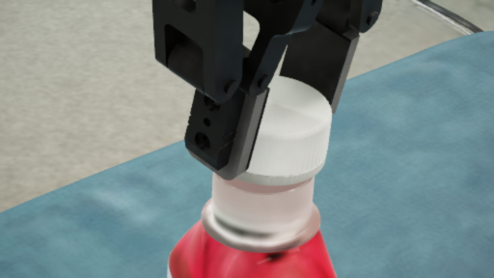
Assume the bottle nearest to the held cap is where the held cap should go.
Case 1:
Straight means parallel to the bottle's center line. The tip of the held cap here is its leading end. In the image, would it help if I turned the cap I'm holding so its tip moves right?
Yes
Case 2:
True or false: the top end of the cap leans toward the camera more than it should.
True
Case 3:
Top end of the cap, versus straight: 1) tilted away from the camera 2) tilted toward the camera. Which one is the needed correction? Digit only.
1
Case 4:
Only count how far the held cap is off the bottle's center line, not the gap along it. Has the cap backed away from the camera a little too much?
Yes
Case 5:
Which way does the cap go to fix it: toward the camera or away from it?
Toward the camera, 4 mm.
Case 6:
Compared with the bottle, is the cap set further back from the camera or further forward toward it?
Further back
